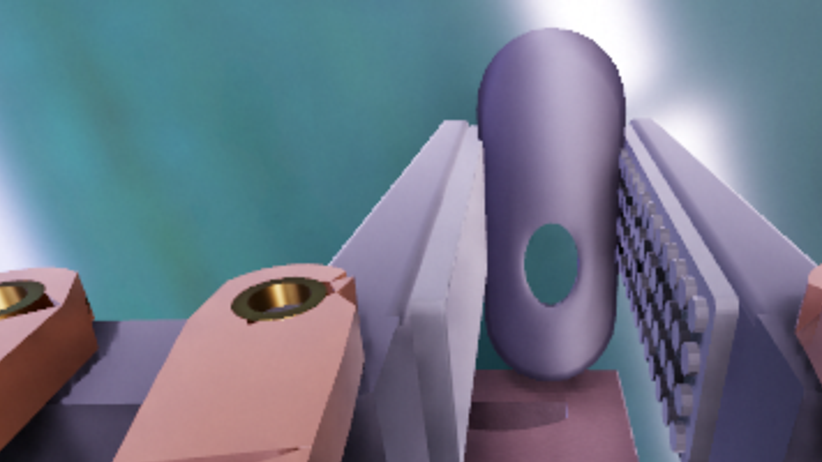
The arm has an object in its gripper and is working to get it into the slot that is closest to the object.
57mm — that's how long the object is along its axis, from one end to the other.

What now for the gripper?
Swing the object's tail end 11° toward the camera, pivoting on its leading end. Shift the object 9.2 mm left and 4.5 mm toward the camera. Then push it straight in.
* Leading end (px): (550, 376)
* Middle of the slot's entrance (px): (499, 416)
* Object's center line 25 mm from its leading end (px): (550, 240)
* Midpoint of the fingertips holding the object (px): (549, 185)
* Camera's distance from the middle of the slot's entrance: 10.9 cm
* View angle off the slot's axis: 52°
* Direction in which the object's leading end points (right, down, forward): [0.01, 0.94, 0.34]
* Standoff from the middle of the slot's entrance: 5.5 mm
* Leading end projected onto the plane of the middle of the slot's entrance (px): (549, 401)
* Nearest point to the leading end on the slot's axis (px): (498, 391)
